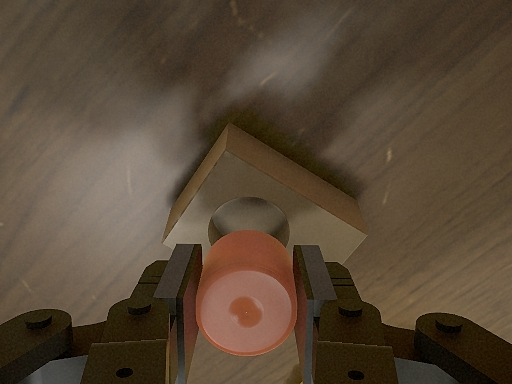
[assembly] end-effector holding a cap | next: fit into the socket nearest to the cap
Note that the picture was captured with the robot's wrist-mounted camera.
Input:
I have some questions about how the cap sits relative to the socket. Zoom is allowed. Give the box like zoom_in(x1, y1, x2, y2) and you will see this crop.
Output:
zoom_in(110, 114, 380, 384)
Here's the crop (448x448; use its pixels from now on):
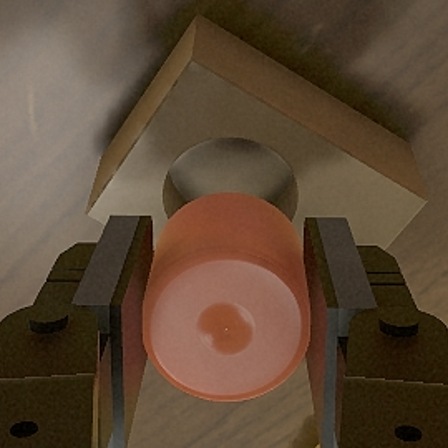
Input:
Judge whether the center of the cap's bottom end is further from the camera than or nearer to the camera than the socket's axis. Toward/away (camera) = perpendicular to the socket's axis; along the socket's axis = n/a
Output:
nearer
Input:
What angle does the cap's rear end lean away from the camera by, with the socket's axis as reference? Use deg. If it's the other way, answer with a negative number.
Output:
-11
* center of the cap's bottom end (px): [229, 263]
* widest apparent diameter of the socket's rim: 136 px
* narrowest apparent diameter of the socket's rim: 116 px
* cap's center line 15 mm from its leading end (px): [227, 300]
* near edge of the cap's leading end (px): [231, 191]
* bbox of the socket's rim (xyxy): [162, 137, 298, 254]
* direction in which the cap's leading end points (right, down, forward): [0.01, -0.27, 0.96]
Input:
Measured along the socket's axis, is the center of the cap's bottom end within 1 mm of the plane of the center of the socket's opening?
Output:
no
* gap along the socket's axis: 26 mm
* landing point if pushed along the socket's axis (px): [231, 189]
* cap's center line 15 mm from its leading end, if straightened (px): [227, 315]
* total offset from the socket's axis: 2 mm
